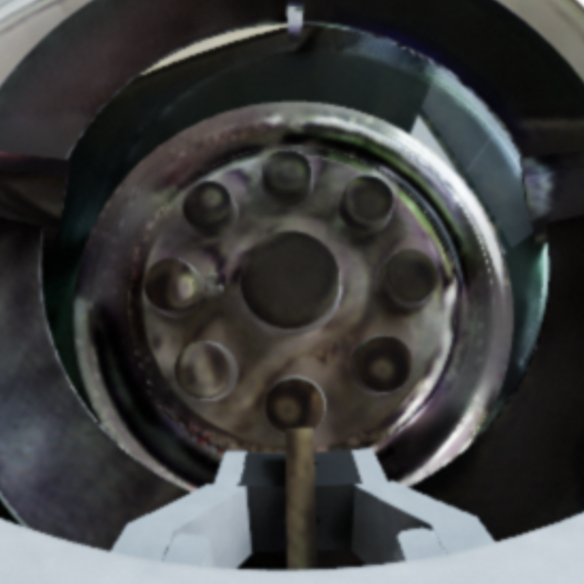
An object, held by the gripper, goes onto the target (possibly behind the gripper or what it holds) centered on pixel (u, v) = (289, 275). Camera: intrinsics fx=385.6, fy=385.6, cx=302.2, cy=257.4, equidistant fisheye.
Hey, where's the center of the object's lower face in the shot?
[295, 236]
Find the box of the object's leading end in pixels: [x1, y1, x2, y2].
[27, 24, 561, 553]
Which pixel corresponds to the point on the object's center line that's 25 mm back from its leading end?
[295, 208]
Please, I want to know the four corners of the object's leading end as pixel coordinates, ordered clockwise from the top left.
[27, 241], [294, 24], [561, 238], [299, 553]
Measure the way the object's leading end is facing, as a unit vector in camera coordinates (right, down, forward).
[-0.02, 0.28, 0.96]
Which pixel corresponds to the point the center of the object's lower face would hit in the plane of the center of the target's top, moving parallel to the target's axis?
[295, 256]
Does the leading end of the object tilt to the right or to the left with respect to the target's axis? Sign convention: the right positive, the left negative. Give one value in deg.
-0.6
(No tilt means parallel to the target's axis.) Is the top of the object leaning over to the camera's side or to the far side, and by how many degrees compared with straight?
To the camera's side, 2.3 degrees.
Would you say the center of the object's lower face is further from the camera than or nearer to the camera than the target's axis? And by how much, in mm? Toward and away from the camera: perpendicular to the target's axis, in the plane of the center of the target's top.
8 mm further
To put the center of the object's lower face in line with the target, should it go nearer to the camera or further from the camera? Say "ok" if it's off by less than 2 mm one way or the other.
nearer
